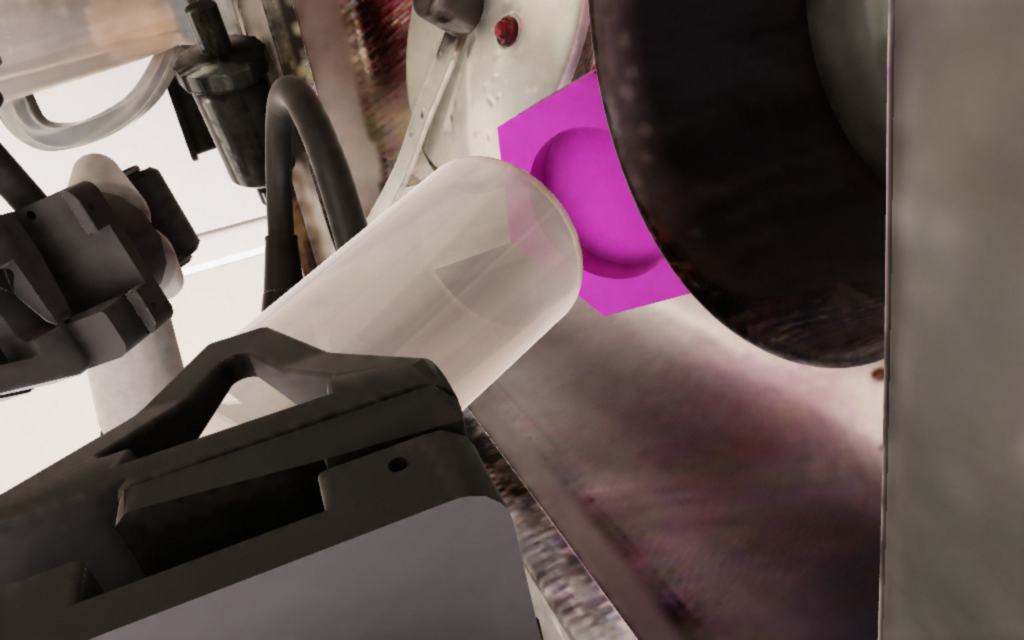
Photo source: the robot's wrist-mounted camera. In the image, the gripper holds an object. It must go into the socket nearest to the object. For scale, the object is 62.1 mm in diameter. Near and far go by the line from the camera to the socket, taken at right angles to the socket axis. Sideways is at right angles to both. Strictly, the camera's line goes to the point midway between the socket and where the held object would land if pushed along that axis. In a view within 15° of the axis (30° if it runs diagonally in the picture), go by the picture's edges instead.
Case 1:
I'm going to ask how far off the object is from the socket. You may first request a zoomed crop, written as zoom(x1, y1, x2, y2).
zoom(290, 0, 840, 550)
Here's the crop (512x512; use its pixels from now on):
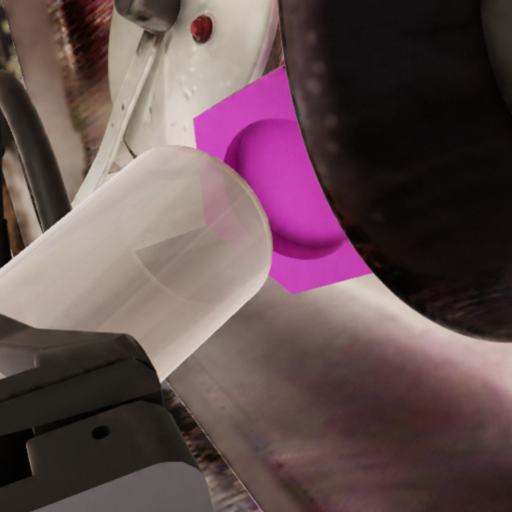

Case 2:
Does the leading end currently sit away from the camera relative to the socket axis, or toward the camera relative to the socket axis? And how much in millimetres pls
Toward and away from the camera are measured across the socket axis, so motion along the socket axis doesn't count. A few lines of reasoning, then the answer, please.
Leading end at (192, 230), socket at (287, 192)
Gap along the axis ≈ 77.6 mm
Pushed straight in, it lands at (298, 144)
Its miss has a component of 38.8 px toward the camera
Scale that way ≈ 1.89 px/mm
Offset = 38.8 / 1.89 = 20.5 mm
=> 20.5 mm toward

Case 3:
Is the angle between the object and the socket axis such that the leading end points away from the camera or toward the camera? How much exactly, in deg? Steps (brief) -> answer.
If it were straight, the object would be seen about 47° from end-on
It's seen about 42° from end-on
Its rear end leans 47 - 42 = 5° toward the camera, so its leading end points away from the camera
=> 5° away

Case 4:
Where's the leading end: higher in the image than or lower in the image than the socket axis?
higher

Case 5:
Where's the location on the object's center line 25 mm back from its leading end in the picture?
(153, 264)

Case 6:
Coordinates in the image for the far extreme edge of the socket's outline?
(243, 227)

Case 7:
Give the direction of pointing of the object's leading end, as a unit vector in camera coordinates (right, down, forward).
[0.48, -0.51, 0.71]

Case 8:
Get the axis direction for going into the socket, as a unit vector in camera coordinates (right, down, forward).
[0.56, -0.52, 0.65]

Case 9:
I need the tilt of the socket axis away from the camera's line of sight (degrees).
39

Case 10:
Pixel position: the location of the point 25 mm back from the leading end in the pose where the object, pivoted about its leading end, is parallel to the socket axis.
(148, 265)
